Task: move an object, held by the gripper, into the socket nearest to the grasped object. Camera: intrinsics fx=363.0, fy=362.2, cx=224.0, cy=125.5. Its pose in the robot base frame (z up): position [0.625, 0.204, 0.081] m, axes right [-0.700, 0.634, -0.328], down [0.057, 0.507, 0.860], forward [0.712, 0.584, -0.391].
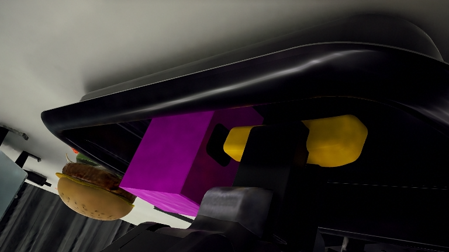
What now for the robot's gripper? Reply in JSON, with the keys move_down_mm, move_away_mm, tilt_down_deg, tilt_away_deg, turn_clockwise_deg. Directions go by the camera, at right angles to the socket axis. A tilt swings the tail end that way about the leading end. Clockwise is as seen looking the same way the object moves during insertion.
{"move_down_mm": -0.1, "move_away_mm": 4.2, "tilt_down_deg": 0, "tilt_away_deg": 0, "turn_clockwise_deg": -2}
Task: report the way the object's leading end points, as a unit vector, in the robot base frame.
[1.00, 0.01, 0.00]
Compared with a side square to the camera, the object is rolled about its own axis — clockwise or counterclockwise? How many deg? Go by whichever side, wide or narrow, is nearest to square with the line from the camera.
33 degrees clockwise
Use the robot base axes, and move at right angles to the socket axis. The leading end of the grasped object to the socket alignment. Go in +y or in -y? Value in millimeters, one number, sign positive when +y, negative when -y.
+3.6
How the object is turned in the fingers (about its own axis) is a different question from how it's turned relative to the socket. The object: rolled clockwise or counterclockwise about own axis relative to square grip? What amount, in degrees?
2 degrees clockwise
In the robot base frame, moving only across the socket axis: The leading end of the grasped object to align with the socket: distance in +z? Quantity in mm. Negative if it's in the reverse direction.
-2.2
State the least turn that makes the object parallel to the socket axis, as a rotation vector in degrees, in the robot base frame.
[0, 0, 0]
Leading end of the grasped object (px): [231, 145]
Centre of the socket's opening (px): [222, 145]
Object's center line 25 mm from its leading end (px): [282, 143]
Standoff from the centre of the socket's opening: 9.8 mm
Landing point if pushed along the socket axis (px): [214, 145]
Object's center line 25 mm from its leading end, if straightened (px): [282, 143]
